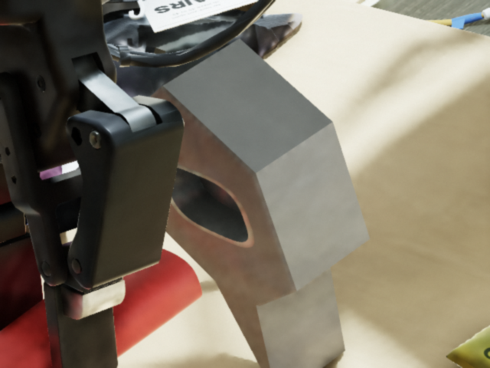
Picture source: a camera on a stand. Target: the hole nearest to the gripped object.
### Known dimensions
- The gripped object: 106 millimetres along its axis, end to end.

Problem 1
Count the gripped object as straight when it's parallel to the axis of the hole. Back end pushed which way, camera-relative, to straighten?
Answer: Away from the camera.

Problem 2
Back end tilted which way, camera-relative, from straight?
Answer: Toward the camera.

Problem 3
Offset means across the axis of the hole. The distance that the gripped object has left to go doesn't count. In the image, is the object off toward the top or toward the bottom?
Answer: Bottom

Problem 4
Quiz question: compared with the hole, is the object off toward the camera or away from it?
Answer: Away from it

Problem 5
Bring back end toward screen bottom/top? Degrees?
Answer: Toward screen top, 2°

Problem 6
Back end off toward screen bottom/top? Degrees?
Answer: Toward screen bottom, 2°
